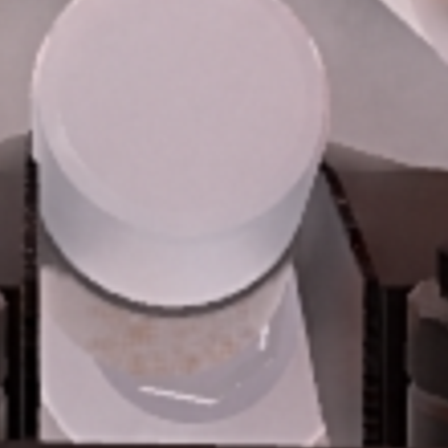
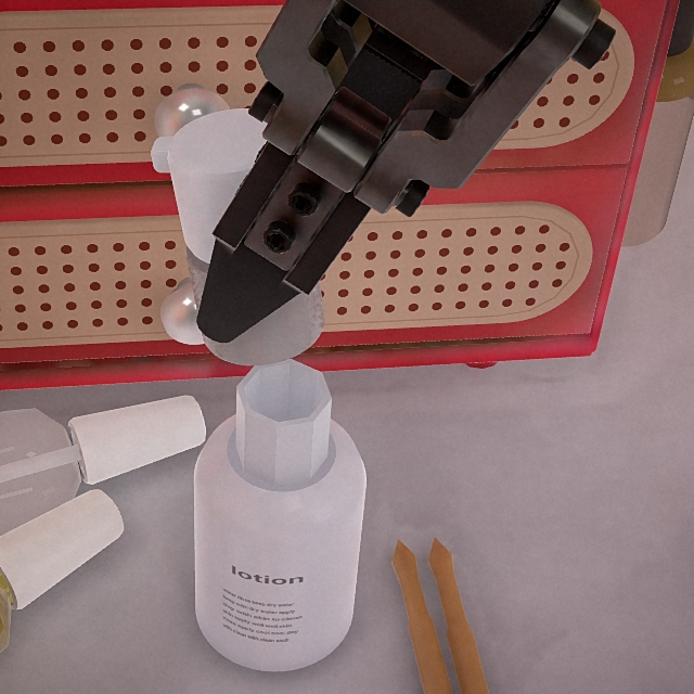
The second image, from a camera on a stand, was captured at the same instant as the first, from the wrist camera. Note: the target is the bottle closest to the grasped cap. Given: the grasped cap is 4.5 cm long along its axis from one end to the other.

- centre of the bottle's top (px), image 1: (192, 299)
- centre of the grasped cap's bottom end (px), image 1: (158, 246)
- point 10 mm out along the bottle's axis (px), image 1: (193, 294)
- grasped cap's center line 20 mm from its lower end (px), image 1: (167, 184)
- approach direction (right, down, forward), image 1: [0.08, 0.31, 0.95]
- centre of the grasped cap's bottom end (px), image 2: (264, 328)
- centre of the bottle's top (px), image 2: (284, 392)
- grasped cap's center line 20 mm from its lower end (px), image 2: (249, 248)
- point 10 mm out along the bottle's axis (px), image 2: (285, 358)
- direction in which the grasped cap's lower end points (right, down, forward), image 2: [0.11, 0.78, 0.62]
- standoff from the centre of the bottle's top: 20 mm
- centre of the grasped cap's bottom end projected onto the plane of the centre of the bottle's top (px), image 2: (262, 398)
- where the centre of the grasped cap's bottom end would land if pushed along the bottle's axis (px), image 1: (159, 262)

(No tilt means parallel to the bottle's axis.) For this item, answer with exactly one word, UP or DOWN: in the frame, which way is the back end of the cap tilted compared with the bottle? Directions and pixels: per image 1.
UP

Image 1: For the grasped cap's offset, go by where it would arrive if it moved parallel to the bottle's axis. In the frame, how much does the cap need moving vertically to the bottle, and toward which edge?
4 mm, toward the bottom edge

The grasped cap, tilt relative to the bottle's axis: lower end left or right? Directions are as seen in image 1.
left

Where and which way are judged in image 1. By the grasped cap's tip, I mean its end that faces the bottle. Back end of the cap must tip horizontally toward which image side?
Left

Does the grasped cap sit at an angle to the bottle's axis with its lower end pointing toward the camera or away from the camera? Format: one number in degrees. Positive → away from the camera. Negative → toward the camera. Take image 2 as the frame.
-6
